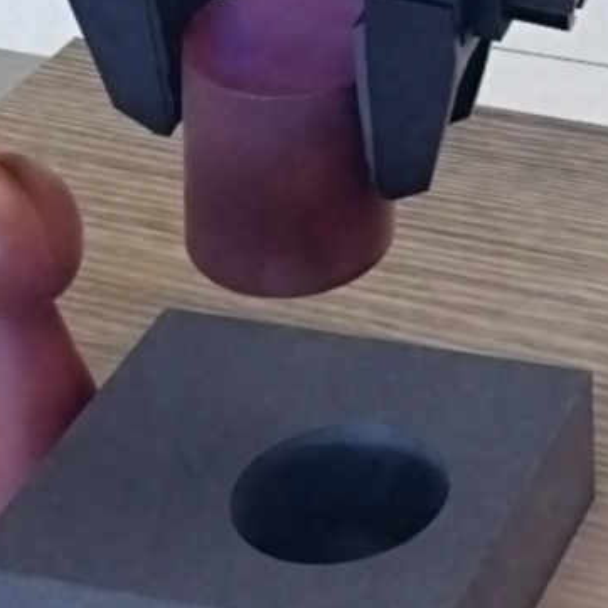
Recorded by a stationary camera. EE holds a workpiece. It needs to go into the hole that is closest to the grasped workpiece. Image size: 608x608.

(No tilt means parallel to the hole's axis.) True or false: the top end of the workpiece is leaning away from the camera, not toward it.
False
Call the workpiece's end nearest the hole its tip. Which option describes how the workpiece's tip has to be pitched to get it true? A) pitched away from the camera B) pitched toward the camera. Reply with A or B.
B
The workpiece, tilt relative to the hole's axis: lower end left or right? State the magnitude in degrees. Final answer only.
Left, 5°
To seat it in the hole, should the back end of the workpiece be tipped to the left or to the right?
left
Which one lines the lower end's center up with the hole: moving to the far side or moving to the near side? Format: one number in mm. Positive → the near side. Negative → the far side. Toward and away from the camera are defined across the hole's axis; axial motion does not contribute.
-1
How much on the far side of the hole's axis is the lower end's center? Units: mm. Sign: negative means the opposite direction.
-1
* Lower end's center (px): (290, 234)
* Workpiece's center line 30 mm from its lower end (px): (292, 84)
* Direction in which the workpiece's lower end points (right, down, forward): [-0.05, 0.79, 0.60]
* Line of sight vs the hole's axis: 56°
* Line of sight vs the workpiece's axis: 57°
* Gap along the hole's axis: 55 mm
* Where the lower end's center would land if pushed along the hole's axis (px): (311, 495)
